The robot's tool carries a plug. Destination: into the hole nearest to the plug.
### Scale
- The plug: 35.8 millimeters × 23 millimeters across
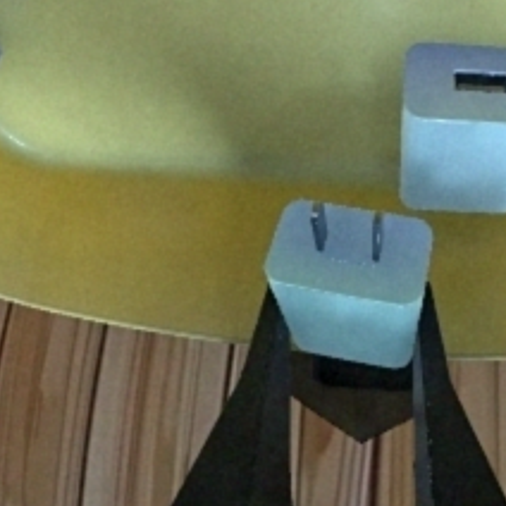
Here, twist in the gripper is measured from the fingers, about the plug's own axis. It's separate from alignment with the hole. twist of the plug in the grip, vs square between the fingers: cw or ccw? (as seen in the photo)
cw
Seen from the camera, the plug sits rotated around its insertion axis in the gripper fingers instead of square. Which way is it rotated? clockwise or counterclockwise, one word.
clockwise
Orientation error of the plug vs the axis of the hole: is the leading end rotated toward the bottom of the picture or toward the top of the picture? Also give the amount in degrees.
10° down
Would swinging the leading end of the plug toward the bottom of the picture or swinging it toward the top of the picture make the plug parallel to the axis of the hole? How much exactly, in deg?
10° up
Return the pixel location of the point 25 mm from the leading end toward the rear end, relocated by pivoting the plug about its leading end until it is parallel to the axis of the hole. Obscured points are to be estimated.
[350, 307]
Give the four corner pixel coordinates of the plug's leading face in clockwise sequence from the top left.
[309, 282], [420, 302], [408, 371], [290, 348]
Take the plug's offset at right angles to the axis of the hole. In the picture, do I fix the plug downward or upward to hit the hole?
Fix it downward in the picture.
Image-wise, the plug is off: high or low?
High
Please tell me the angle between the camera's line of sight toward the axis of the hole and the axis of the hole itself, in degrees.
8
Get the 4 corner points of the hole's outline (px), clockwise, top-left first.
[317, 313], [422, 319], [419, 391], [310, 384]
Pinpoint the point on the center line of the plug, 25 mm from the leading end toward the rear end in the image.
[353, 291]
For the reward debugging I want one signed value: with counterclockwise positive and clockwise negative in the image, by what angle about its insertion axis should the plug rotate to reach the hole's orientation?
7°
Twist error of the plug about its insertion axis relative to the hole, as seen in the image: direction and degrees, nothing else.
clockwise 7°
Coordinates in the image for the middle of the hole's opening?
[367, 352]
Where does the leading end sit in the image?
[356, 325]
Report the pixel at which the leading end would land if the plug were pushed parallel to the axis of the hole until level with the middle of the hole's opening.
[364, 346]
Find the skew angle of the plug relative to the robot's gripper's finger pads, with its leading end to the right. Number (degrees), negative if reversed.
0
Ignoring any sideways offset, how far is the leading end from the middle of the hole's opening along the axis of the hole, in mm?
Hard to tell from nearly end-on: roughly 32 to 53 mm. A side view would help.
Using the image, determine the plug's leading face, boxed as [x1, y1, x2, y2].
[290, 282, 420, 371]
